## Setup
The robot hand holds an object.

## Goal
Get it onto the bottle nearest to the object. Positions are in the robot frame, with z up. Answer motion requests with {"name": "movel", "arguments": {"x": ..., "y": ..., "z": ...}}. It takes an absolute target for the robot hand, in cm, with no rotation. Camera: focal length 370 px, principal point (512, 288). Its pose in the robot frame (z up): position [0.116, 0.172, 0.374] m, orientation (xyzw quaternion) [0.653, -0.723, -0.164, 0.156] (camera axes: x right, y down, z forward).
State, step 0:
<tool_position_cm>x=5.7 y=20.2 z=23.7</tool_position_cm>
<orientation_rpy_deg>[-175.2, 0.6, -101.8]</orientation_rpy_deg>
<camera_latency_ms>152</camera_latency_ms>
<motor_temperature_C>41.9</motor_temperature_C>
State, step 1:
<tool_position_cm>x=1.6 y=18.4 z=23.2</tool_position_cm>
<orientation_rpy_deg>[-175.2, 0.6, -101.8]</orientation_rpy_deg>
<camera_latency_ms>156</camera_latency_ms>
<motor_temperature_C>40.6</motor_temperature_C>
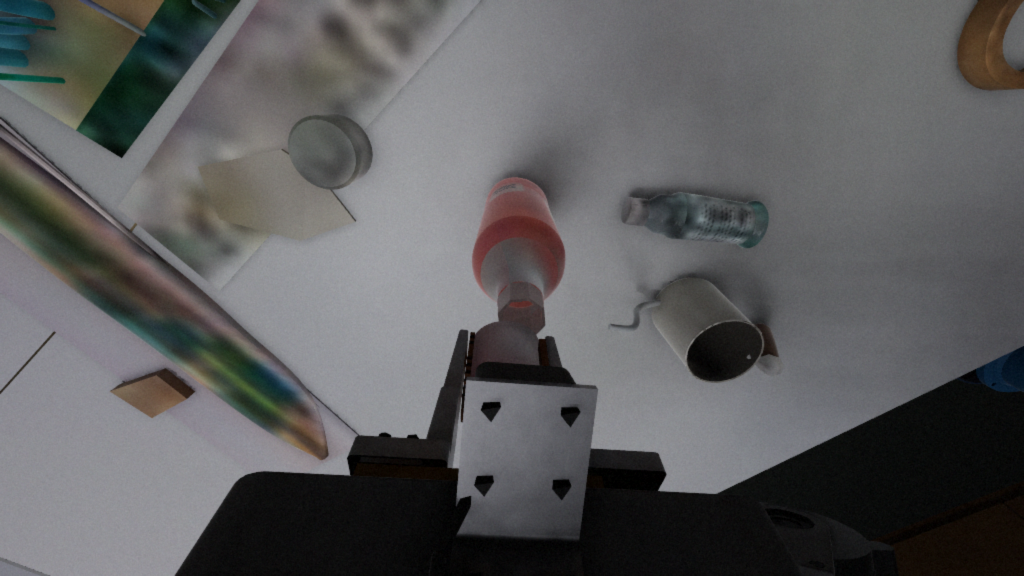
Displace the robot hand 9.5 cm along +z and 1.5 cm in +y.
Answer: {"name": "movel", "arguments": {"x": 1.6, "y": 19.9, "z": 32.7}}

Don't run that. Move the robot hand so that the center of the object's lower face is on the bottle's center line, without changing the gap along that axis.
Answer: {"name": "movel", "arguments": {"x": 2.1, "y": 17.6, "z": 23.2}}

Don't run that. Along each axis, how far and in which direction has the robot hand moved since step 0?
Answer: x=-4.1 y=-1.8 z=-0.5
